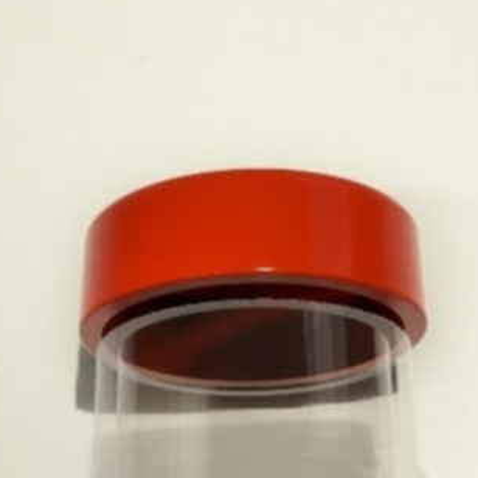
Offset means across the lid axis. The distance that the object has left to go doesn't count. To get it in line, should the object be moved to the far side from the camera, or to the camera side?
To the far side from the camera, 5.9 mm.
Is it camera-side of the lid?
Yes.
